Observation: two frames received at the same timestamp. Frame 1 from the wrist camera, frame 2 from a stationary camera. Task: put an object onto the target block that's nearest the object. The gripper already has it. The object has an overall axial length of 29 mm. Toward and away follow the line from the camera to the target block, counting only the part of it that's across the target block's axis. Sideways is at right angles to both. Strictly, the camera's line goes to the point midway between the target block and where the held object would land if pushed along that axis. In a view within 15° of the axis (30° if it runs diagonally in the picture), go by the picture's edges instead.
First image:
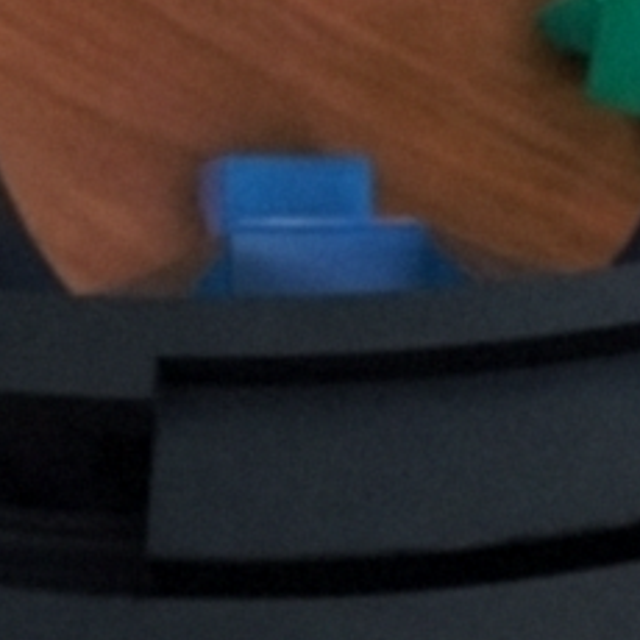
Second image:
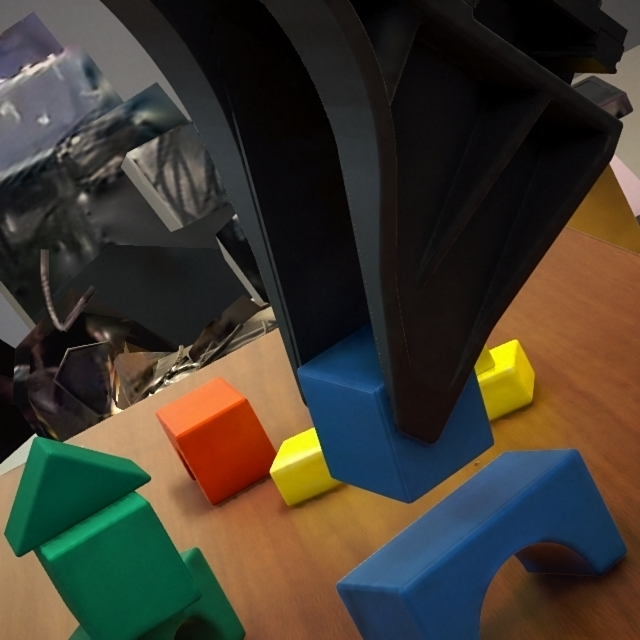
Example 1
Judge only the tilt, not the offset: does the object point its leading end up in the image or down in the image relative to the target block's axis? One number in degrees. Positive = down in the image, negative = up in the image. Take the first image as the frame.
-7

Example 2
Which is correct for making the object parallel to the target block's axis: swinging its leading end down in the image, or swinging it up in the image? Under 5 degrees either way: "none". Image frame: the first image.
down

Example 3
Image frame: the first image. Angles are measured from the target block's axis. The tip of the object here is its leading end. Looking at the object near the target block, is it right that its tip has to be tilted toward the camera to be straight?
Yes

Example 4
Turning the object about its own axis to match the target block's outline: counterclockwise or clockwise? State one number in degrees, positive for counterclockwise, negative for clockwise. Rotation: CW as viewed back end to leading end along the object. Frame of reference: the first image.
0
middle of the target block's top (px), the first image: (301, 313)
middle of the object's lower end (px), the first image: (326, 299)
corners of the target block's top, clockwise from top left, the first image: (223, 154), (373, 155), (379, 459), (224, 469)
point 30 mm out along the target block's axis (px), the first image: (350, 328)
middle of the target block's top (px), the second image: (456, 514)
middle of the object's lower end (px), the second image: (412, 461)
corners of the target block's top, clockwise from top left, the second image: (331, 584), (504, 449), (579, 445), (401, 589)
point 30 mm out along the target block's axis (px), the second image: (398, 404)
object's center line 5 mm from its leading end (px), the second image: (407, 443)
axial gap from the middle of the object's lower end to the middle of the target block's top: 16.8 mm
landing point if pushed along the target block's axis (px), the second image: (444, 523)
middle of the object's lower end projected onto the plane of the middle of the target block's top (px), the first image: (300, 292)

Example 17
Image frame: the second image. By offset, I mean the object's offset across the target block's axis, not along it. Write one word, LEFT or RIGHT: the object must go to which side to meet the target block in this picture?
RIGHT
